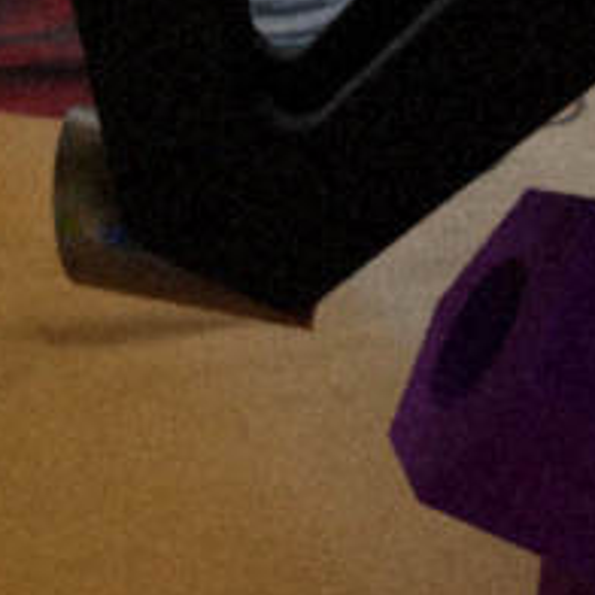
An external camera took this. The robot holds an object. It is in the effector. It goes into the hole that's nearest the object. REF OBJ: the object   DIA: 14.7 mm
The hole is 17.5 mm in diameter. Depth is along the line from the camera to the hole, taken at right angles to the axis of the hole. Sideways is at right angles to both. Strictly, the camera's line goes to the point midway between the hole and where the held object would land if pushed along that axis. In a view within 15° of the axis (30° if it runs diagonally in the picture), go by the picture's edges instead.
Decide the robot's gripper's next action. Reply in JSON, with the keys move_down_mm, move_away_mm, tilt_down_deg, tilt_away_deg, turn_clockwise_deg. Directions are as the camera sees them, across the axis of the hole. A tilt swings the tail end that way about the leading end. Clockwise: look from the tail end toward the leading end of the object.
{"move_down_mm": -1.1, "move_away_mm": -3.4, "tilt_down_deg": -19, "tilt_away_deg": -7, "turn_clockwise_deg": 0}
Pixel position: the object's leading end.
[321, 254]
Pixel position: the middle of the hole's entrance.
[474, 333]
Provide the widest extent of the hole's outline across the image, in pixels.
172 px
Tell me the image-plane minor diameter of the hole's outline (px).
55 px
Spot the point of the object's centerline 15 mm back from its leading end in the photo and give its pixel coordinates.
[146, 213]
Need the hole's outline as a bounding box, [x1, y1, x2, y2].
[430, 256, 525, 410]
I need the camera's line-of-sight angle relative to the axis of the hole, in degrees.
71.6 deg
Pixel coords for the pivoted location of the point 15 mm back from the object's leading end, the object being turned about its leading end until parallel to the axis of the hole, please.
[156, 155]
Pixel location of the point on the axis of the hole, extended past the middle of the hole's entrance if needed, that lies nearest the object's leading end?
[330, 245]
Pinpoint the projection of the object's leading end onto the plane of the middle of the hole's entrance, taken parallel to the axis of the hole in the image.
[460, 337]
